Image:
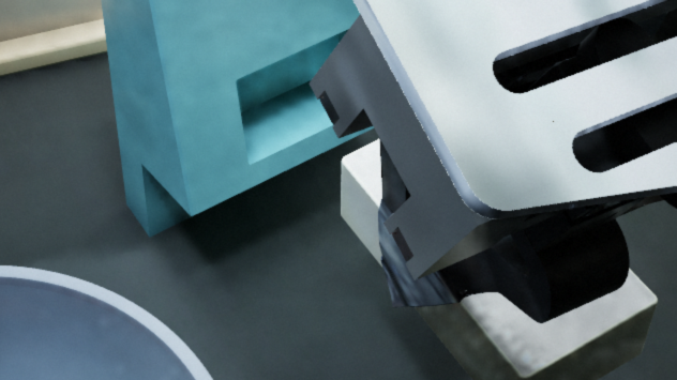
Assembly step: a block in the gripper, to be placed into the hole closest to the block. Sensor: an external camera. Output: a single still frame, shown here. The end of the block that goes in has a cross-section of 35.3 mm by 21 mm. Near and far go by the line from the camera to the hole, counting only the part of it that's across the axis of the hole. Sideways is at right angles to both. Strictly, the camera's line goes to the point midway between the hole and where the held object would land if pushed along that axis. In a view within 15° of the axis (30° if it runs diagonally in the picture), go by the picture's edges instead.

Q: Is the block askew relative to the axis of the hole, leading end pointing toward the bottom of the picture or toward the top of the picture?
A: up

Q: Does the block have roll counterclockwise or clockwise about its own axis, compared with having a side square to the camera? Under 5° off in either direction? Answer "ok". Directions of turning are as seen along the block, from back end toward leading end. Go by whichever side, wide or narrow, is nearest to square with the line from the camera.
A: clockwise

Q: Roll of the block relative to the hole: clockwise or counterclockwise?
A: counterclockwise

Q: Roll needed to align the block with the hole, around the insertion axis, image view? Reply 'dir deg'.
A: cw 2

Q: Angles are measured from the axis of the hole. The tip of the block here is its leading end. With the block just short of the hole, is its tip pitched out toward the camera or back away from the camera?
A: Out toward the camera

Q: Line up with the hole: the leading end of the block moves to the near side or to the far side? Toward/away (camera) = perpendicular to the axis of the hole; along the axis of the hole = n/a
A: near side

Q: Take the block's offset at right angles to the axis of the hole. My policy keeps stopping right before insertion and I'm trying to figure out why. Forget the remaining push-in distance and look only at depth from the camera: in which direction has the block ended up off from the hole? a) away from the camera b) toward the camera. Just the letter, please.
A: a
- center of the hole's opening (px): (312, 91)
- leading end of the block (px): (400, 154)
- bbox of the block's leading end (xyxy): [337, 94, 463, 213]
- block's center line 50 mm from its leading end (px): (530, 303)
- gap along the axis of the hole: 33.7 mm
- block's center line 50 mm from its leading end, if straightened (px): (536, 270)
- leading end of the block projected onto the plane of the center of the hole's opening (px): (322, 86)
